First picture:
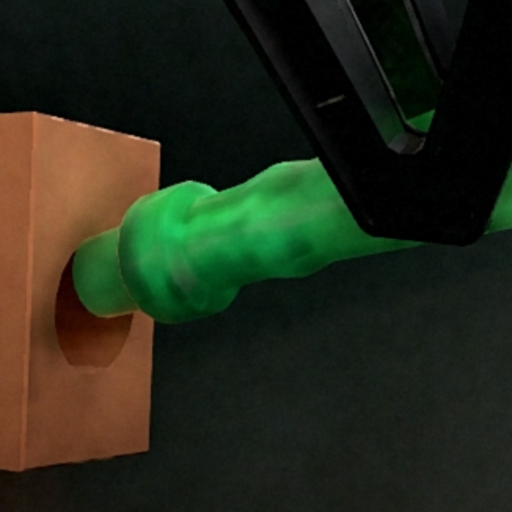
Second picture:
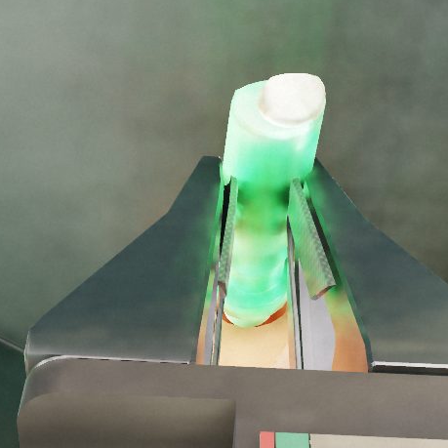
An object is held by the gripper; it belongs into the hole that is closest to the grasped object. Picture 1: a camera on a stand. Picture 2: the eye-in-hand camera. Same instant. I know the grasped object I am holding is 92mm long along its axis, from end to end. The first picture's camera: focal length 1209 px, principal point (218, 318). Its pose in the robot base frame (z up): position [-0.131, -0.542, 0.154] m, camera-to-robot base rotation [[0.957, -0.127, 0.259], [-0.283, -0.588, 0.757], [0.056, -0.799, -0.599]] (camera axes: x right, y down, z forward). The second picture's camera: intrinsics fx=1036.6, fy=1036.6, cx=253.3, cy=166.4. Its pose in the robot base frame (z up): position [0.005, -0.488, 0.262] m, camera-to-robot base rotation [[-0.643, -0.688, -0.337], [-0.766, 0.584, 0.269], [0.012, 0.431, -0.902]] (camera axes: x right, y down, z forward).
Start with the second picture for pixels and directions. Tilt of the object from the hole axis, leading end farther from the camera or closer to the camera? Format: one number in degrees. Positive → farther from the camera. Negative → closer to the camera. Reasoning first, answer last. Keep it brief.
If it were straight, the object would be seen about 38° from end-on
It's seen about 22° from end-on
Its rear end leans 38 - 22 = 16° closer to the camera, so its leading end points farther from the camera
Final answer: +16
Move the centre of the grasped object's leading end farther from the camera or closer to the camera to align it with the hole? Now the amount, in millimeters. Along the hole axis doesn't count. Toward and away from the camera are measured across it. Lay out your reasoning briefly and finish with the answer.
The second picture: leading end at (248, 305), hole at (250, 295)
The first picture: leading end at (98, 277), hole at (96, 305)
Let g be the gap along the axis, d the offset away from the second picture's camera, and s the offset to the right in the second picture
s ≈ -0.1 mm
In the second picture it looks -2.5 mm out along the axis: 0.62 g + 0.78 d = -2.5
In the first picture it looks -4.0 mm across the axis (down is positive): 0.89 d + 0.46 s = -4.0
Solving: g = 1.6 mm, d = -4.4 mm
Final answer: Farther, 4.4 mm
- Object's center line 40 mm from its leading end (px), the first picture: (323, 206)
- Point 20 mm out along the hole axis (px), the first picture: (213, 310)
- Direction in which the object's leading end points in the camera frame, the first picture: [-0.76, 0.20, 0.62]
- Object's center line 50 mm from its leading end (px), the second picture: (262, 211)
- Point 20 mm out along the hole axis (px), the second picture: (256, 241)
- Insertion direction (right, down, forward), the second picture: [-0.07, 0.71, 0.70]
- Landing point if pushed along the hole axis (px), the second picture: (248, 309)
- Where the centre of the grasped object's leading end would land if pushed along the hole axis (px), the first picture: (89, 277)
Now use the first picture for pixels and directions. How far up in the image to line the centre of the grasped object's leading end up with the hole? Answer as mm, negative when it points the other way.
-4.0
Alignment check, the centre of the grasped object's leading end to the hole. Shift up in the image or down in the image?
Down
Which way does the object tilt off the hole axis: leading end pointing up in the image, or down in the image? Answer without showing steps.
Down
